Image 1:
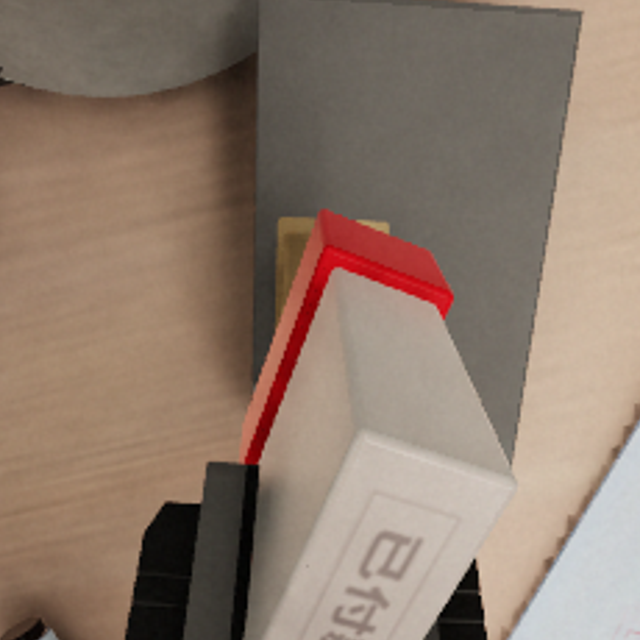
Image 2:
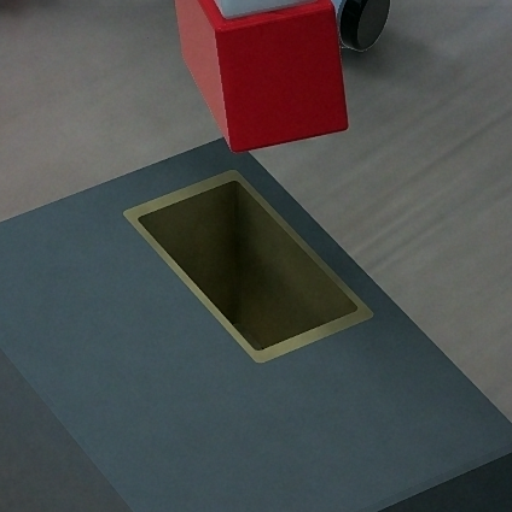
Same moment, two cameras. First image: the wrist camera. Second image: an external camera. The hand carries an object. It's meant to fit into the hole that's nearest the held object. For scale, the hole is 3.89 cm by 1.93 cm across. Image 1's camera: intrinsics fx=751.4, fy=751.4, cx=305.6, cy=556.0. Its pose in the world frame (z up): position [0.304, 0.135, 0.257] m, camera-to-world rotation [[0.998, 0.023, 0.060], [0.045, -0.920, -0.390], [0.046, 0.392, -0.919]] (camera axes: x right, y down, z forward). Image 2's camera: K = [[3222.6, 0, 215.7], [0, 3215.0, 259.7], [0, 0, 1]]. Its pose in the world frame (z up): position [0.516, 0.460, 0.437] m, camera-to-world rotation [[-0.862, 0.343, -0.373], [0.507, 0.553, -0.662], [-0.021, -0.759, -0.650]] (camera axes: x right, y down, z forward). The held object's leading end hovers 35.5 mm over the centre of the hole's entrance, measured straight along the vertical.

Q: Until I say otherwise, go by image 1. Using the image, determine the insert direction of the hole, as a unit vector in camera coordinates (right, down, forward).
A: [-0.05, -0.39, 0.92]
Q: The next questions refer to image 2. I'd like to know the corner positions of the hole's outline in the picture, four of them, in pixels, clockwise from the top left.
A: [135, 218], [236, 179], [360, 309], [256, 352]
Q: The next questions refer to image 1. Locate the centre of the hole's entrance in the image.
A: [327, 335]
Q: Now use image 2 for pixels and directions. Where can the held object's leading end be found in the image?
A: [263, 94]
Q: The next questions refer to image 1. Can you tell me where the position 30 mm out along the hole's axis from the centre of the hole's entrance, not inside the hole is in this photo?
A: [340, 357]
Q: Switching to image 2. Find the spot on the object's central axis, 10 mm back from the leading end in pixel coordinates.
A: [256, 36]
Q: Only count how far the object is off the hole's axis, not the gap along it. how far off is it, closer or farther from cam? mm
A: closer, 1.2 mm
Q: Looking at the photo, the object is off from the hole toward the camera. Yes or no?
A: Yes
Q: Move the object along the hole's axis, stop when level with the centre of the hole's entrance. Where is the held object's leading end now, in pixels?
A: [266, 267]
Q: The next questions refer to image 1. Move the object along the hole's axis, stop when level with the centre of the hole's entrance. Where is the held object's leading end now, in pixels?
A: [317, 322]
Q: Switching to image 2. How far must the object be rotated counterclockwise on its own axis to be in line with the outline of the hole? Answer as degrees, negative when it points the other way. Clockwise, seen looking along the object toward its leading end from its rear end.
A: 17
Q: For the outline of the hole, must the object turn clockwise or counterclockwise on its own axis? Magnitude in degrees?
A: counterclockwise, 17°
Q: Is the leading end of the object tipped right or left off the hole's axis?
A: right
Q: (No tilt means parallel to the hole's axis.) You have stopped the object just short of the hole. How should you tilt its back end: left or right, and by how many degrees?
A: Right, 6°
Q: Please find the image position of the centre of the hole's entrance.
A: [246, 263]
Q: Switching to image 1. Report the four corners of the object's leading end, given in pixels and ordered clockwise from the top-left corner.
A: [320, 205], [433, 251], [339, 457], [241, 426]
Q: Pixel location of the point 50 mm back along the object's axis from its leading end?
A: [349, 515]
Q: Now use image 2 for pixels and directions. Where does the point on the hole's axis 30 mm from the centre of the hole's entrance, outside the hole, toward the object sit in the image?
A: [243, 118]
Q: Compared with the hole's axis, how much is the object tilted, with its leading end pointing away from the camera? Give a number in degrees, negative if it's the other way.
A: -13
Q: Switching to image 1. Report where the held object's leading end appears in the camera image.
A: [330, 344]
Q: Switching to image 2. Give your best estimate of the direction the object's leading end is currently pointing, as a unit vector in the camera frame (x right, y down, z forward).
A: [0.12, 0.88, 0.47]
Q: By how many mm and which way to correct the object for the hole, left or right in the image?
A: 3.3 mm left
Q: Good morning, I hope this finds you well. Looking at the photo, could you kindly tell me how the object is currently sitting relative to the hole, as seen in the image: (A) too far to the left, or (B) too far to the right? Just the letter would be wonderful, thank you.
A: B
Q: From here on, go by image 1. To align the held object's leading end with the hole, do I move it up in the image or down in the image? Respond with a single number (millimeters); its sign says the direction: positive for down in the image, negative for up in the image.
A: 2.8
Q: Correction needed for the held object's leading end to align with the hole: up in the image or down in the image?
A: down
